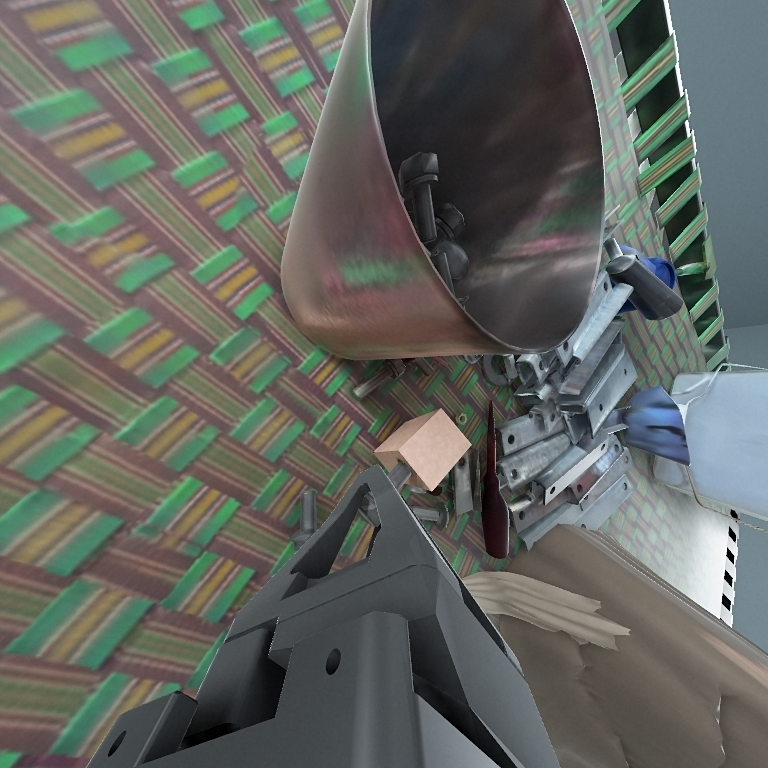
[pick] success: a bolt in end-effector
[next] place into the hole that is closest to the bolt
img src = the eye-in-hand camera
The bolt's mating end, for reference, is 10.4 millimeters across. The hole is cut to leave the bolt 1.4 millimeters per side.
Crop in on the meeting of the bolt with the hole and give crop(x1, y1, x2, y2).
crop(350, 430, 450, 530)
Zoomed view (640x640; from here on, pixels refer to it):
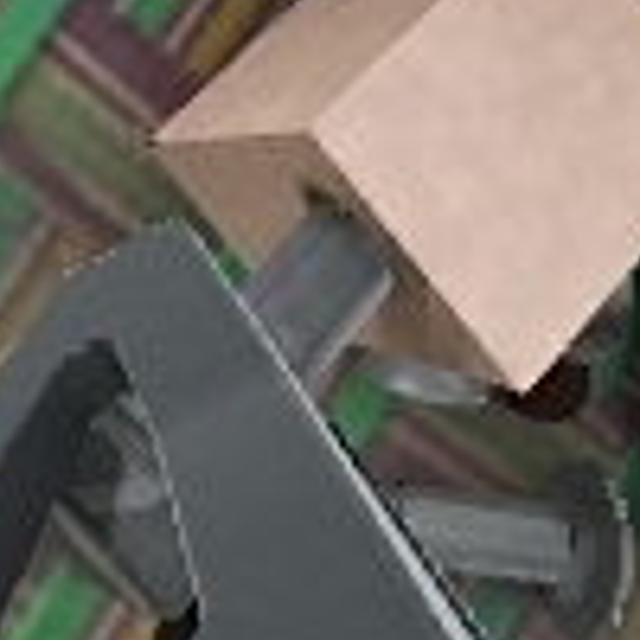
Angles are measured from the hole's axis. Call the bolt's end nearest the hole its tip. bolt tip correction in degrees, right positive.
3
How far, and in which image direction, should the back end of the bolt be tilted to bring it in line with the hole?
3° to the left
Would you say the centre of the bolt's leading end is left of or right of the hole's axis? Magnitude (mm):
0.9 mm right
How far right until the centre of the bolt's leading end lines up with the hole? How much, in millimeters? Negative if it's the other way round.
-0.9
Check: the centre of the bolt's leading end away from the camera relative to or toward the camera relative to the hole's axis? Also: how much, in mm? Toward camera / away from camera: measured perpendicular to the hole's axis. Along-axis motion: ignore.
Hard to tell from this view: probably between 12.0 mm toward and 1.0 mm toward. I'd look again from closer, or from another side.
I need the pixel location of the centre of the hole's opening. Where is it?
(348, 234)
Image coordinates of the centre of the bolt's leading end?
(357, 238)
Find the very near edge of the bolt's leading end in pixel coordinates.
(369, 225)
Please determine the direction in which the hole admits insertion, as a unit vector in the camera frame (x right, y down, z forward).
[0.72, -0.56, 0.40]
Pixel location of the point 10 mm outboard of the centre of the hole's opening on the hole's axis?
(279, 305)
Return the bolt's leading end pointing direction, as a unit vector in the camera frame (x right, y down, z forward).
[0.67, -0.57, 0.48]
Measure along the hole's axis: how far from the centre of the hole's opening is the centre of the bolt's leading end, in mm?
1.5 mm
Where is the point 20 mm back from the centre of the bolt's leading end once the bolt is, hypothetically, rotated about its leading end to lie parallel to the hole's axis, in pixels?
(208, 393)
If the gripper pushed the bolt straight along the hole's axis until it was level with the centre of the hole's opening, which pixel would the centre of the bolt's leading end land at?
(368, 227)
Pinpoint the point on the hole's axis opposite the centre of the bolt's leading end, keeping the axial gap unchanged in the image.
(338, 245)
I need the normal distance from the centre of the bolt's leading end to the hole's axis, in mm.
7.7
